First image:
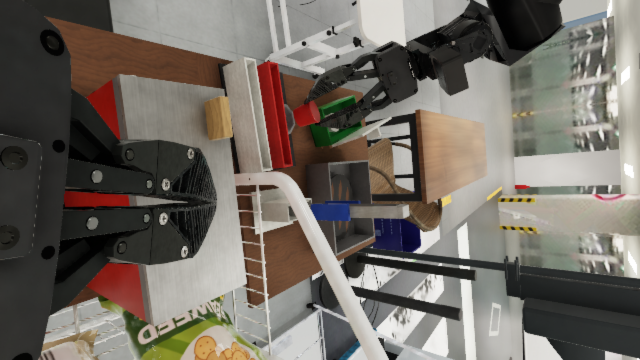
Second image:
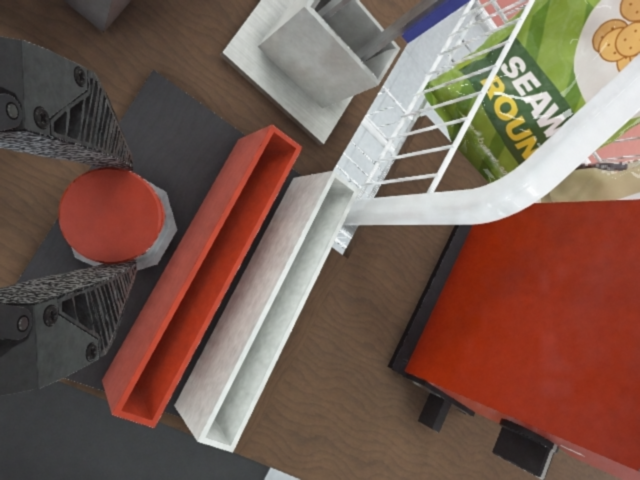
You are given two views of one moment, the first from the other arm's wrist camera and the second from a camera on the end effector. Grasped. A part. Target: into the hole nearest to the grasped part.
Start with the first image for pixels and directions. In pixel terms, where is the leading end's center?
x=297, y=118
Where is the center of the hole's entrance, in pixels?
x=284, y=119
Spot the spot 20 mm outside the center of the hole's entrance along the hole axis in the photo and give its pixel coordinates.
x=292, y=117
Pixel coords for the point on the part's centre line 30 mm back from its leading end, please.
x=313, y=111
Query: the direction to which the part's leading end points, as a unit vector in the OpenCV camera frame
[-0.89, 0.27, 0.37]
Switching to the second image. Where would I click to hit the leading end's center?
x=130, y=215
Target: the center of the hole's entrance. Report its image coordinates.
x=123, y=223
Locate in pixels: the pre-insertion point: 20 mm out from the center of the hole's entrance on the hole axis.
x=128, y=223
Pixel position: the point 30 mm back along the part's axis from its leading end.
x=113, y=215
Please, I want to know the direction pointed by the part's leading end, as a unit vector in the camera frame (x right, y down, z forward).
[-0.17, -0.06, 0.98]
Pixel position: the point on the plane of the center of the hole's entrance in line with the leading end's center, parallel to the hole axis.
x=122, y=216
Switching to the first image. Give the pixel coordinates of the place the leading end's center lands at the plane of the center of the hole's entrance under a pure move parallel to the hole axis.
x=285, y=120
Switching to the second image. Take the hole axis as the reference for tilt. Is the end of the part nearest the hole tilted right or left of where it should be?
right
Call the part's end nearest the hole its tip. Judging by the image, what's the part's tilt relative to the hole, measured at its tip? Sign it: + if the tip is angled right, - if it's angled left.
21°
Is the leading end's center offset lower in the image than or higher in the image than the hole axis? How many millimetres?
higher, 3.9 mm
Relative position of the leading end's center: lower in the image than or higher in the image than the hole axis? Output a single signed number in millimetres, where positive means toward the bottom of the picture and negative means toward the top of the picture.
-3.9
